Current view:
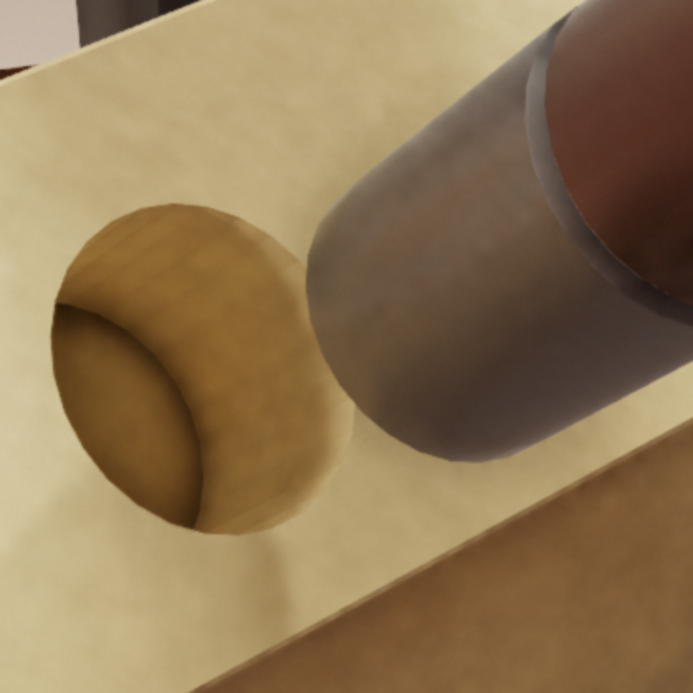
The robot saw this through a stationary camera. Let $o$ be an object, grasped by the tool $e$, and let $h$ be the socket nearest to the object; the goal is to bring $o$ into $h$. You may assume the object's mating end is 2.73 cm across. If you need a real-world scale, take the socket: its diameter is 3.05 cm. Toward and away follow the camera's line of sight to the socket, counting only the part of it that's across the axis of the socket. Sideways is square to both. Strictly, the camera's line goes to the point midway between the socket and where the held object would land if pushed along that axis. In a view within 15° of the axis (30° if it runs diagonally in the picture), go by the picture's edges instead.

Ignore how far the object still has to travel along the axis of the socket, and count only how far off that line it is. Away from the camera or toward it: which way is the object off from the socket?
away

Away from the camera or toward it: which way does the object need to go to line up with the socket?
toward

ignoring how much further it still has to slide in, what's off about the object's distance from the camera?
it's too far

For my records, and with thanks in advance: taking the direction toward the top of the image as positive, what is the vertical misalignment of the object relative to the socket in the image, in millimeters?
-6 mm

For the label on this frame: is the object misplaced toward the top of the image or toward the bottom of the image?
Bottom

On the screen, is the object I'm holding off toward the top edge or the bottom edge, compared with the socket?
bottom

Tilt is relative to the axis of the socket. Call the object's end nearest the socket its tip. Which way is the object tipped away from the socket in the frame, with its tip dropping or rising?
dropping

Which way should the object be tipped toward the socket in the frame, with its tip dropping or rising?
rising
